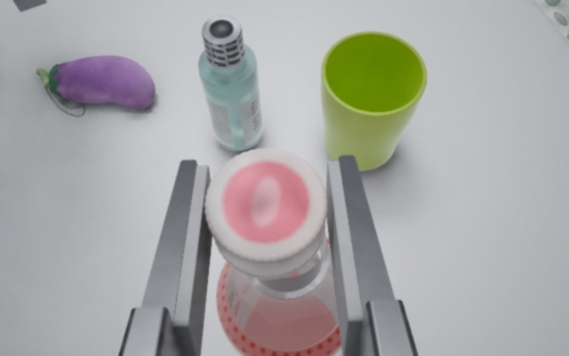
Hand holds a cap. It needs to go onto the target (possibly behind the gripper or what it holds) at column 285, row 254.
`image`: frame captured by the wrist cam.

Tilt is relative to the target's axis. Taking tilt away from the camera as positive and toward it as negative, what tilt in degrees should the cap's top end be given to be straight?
+4°
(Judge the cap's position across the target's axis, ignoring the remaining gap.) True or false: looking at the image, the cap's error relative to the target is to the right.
False
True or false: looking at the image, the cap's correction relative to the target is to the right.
True
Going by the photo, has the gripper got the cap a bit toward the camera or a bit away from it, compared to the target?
A bit toward the camera, 5.1 mm.
